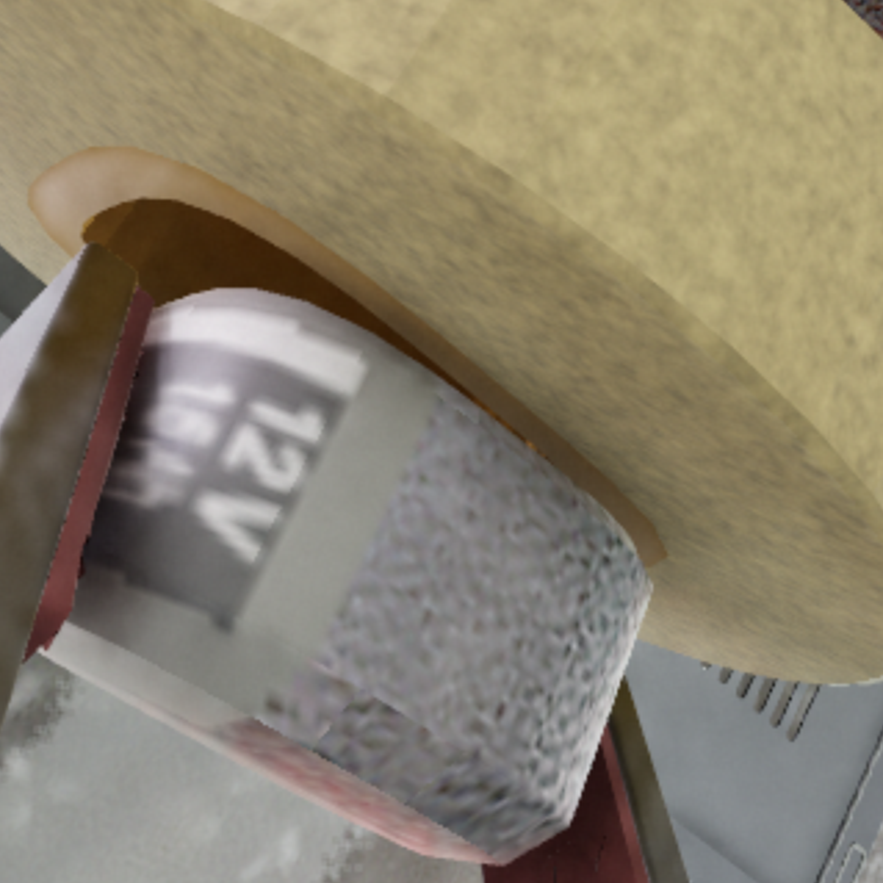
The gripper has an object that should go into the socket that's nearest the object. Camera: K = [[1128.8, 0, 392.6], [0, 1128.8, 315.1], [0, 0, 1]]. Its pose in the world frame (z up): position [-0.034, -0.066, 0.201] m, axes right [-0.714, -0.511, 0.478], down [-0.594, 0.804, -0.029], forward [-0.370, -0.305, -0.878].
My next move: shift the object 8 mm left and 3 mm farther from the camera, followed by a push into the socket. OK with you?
No. Tilt the object's tail end 4.1° left and 6.3° farther from the camera, pivoting on its leading end. Then make that move, and slide it straight in.
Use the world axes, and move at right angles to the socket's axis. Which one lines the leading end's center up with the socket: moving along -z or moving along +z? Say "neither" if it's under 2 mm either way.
-z
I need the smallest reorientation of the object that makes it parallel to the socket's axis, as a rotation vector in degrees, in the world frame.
[-7, 0, -1]
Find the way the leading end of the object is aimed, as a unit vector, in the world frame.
[0.02, -0.99, -0.13]
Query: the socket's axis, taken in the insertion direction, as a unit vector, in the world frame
[0.00, -1.00, 0.00]
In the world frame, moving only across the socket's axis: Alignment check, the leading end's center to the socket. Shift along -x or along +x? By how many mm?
+x, 6 mm
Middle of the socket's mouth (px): (323,377)
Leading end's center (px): (373,449)
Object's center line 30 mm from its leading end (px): (226,737)
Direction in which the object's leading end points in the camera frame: [0.43, -0.81, 0.41]
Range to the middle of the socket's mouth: 11.8 cm
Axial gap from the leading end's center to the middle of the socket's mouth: 4 mm
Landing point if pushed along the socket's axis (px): (395,413)
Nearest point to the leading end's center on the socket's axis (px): (300,411)
